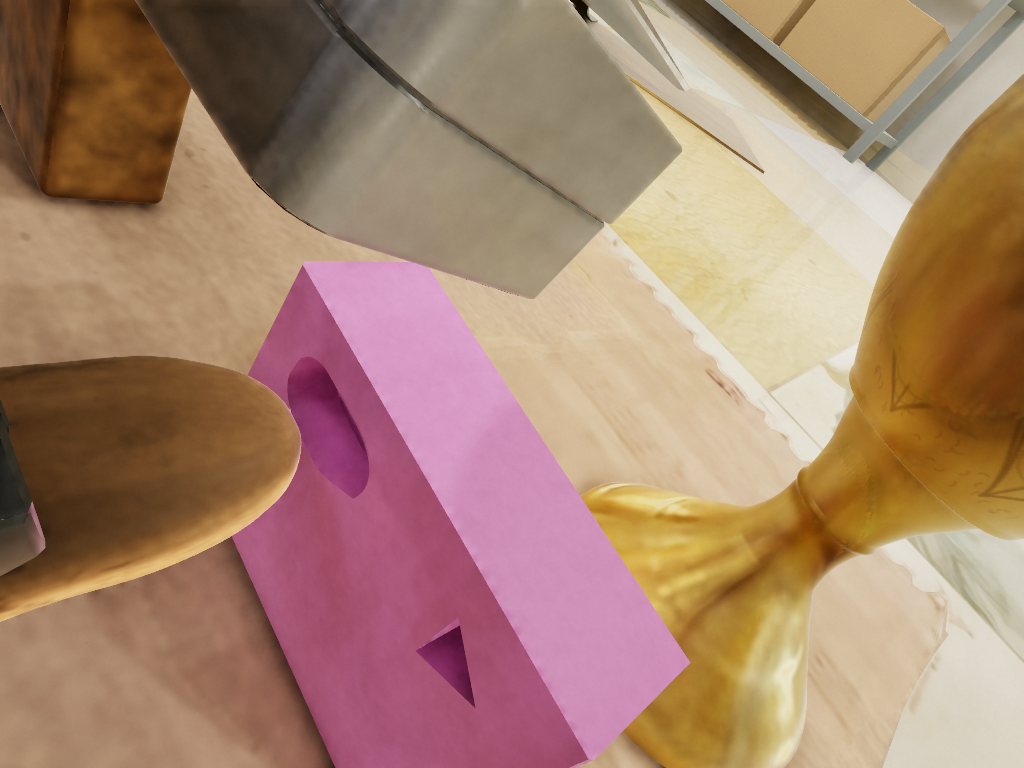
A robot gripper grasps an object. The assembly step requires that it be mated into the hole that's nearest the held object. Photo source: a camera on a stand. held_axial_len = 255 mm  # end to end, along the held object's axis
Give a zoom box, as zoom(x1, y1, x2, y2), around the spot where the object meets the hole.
zoom(10, 150, 490, 630)
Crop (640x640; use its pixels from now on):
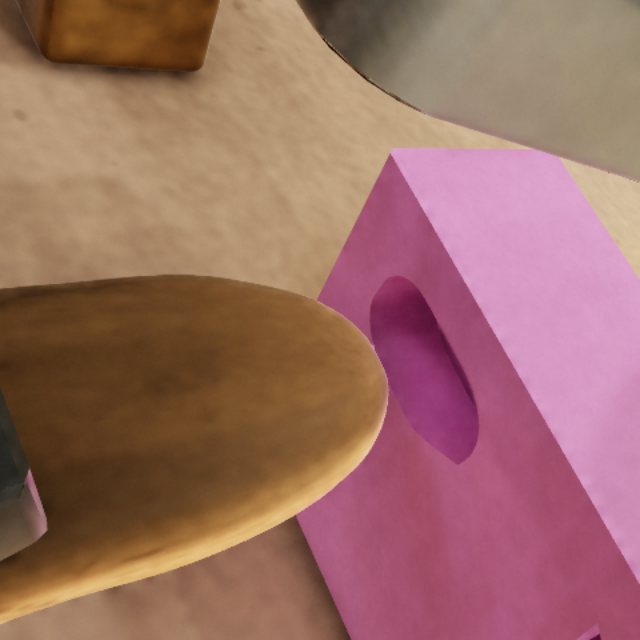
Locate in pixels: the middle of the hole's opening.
(420, 371)
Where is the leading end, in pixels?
(376, 369)
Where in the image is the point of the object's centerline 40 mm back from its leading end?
(56, 438)
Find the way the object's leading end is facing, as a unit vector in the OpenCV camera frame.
[0.66, -0.14, 0.74]
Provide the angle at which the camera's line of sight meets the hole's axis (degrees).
58°
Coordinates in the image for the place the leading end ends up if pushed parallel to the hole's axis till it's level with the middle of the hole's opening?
(429, 359)
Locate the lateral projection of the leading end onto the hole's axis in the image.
(368, 382)
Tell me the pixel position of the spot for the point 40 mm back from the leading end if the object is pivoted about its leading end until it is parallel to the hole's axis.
(56, 434)
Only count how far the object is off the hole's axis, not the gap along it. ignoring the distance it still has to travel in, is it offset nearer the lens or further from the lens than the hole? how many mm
nearer the lens, 3 mm
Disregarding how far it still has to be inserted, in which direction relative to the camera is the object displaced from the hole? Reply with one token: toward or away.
toward
